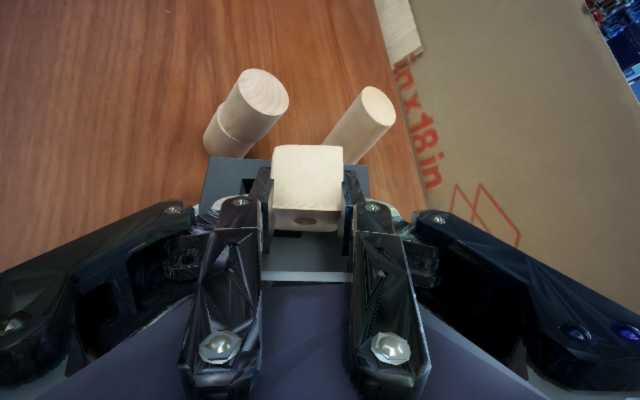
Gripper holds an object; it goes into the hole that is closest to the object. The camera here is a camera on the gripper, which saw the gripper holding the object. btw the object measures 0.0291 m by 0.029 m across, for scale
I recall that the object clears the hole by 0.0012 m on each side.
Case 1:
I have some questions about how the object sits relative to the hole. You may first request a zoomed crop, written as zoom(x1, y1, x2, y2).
zoom(200, 110, 430, 340)
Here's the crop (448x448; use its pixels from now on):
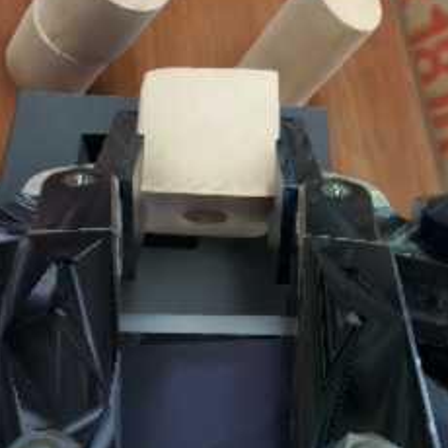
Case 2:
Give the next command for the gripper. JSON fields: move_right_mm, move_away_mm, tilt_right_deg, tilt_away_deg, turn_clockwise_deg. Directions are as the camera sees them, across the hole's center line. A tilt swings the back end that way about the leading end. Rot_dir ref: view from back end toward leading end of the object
{"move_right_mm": -17.0, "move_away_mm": 0.2, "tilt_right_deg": 1, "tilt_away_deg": 7, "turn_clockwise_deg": 0}
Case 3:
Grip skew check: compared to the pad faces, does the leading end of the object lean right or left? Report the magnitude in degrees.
0 degrees
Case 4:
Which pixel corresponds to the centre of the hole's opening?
(137, 187)
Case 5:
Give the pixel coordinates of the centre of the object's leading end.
(206, 179)
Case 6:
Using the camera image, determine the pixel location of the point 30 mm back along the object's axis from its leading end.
(208, 127)
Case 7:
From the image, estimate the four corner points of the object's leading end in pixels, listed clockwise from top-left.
(151, 123), (265, 129), (264, 238), (142, 233)
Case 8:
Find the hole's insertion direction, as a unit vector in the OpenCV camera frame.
[-0.06, 0.47, 0.88]
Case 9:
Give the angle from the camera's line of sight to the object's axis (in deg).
21 degrees
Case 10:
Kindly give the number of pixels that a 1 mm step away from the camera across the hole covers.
3.6
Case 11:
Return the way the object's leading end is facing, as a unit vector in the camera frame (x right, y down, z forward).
[-0.06, 0.36, 0.93]
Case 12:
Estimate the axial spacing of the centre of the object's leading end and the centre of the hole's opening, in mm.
2.7 mm
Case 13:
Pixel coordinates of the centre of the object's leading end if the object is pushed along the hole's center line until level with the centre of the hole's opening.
(205, 184)
